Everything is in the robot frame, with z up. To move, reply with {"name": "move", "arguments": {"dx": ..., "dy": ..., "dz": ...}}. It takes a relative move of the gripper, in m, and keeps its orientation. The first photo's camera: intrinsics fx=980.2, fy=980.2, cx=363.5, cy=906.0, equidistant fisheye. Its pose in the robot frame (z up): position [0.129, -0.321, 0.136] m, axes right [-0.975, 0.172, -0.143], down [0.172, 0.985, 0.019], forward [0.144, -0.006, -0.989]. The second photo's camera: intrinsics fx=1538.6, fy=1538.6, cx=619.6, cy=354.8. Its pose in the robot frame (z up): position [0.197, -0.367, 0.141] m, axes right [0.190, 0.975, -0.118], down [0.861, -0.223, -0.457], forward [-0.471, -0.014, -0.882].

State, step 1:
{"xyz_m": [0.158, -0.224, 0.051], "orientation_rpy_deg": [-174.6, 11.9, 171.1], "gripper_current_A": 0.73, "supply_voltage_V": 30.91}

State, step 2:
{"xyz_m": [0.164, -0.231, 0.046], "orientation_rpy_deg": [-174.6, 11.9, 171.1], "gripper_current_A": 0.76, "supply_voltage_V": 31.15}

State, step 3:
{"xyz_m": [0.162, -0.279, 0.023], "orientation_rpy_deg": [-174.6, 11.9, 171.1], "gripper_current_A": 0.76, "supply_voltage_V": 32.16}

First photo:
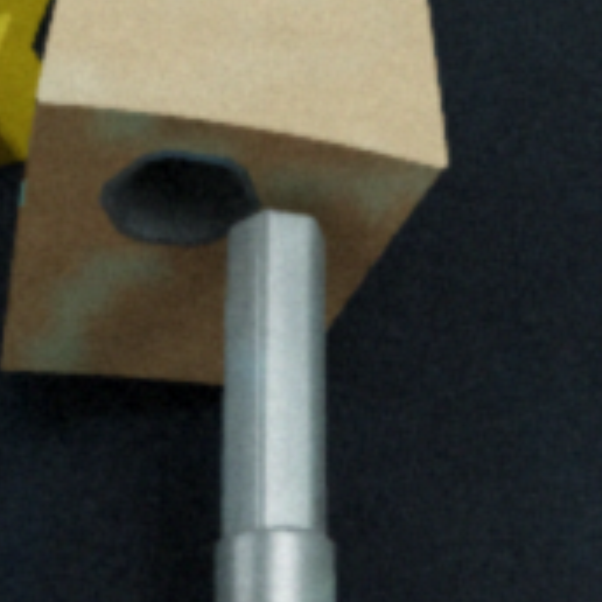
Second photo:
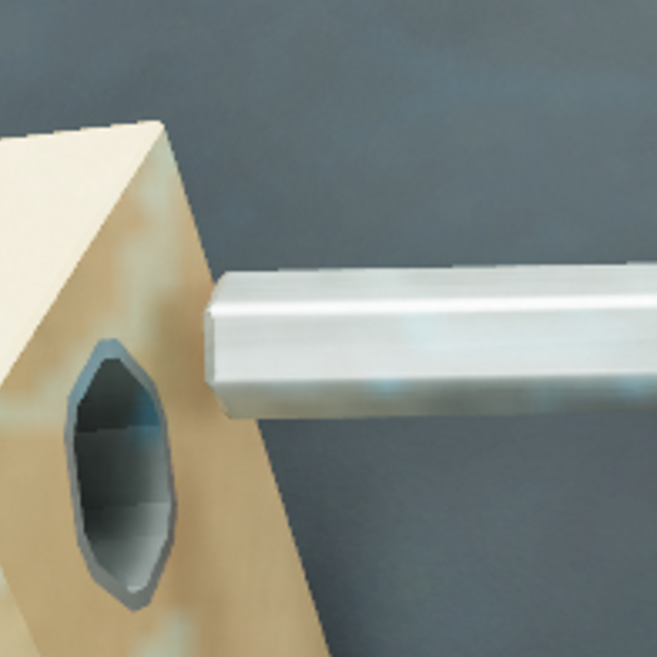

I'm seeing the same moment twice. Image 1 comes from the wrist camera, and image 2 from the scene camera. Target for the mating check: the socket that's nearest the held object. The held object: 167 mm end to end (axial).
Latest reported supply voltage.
32.16 V
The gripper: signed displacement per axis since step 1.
[0.004, -0.055, -0.028]
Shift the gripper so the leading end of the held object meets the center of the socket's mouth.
{"name": "move", "arguments": {"dx": 0.010, "dy": -0.006, "dz": 0.002}}
